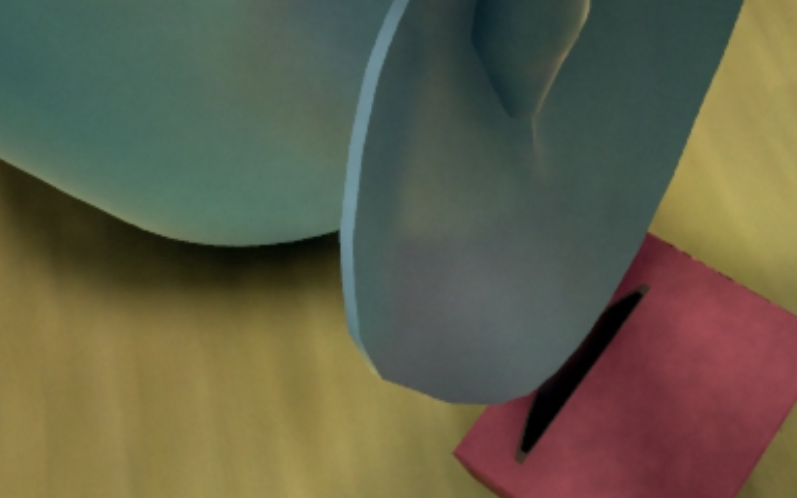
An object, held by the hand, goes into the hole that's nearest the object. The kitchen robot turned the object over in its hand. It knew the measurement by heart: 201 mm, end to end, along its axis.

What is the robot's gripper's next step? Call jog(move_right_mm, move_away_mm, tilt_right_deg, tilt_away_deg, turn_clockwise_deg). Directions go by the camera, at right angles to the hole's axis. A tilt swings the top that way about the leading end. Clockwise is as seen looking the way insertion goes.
jog(-1.5, -1.6, 3, -4, 0)
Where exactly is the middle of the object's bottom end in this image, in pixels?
[580, 338]
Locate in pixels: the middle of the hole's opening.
[573, 363]
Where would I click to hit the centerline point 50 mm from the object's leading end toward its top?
[553, 181]
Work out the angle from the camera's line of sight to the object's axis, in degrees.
24.0°
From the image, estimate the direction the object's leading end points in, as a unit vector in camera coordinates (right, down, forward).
[0.18, 0.42, 0.89]
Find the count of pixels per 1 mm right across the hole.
5.0
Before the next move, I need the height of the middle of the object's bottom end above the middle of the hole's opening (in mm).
10 mm
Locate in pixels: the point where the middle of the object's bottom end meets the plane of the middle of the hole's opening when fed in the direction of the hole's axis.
[580, 355]
